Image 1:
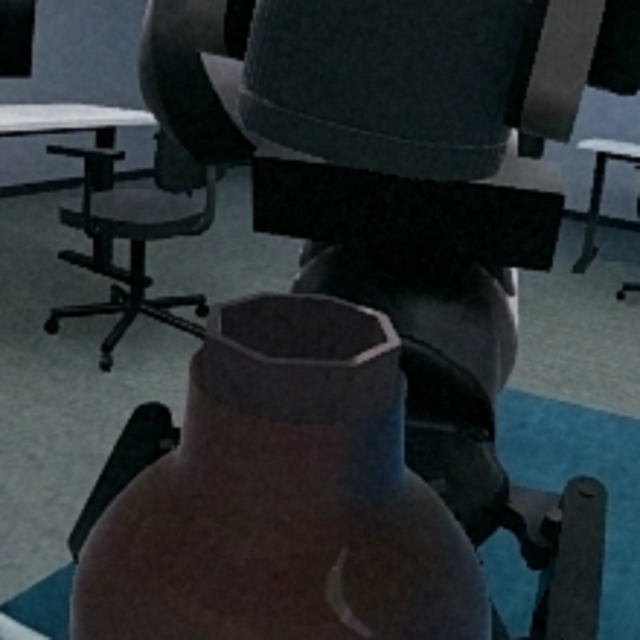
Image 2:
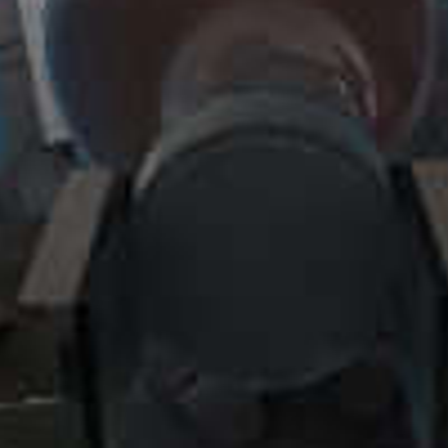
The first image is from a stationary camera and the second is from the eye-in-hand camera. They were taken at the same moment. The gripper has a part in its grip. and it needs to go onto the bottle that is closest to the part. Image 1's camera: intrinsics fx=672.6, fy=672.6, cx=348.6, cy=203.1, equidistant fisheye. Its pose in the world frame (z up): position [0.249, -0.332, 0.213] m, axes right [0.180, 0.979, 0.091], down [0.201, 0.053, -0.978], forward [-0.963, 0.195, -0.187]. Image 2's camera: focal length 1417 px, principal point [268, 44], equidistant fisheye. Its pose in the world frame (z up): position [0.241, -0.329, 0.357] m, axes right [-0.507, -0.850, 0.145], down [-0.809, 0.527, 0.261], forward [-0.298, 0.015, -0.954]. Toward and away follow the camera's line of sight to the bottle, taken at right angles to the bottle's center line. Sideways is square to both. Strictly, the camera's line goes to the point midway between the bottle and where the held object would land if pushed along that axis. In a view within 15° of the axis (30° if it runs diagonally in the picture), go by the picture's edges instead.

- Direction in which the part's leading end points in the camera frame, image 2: [0.00, -0.19, 0.98]
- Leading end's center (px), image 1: [368, 138]
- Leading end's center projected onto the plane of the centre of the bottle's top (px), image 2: [239, 142]
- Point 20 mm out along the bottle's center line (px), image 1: [313, 159]
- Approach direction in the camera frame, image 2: [-0.14, -0.26, 0.95]
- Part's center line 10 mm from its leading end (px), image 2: [264, 236]
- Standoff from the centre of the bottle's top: 23.2 mm
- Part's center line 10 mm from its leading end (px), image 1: [388, 49]
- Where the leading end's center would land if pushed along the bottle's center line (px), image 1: [349, 334]
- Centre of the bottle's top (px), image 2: [287, 139]
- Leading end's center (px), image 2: [265, 208]
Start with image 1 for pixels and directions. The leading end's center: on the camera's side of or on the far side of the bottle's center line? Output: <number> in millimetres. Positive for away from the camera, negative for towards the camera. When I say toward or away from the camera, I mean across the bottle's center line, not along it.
-2.2
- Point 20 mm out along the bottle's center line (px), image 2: [314, 194]
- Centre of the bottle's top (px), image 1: [300, 324]
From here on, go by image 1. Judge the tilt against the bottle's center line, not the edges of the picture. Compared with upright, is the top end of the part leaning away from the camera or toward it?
toward
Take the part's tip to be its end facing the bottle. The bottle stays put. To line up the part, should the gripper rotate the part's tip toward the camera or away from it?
Rotate the tip 7° toward the camera.
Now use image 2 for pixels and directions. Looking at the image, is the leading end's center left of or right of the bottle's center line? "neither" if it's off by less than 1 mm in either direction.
Left
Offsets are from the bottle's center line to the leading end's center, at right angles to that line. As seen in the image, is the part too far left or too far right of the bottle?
Too far left
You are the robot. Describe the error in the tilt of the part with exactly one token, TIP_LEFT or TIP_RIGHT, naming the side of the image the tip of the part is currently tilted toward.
TIP_RIGHT
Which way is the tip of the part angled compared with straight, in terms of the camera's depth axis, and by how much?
Away from the camera, 7°
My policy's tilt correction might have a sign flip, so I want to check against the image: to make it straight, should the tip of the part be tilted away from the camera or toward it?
The tip should be tilted toward the camera.
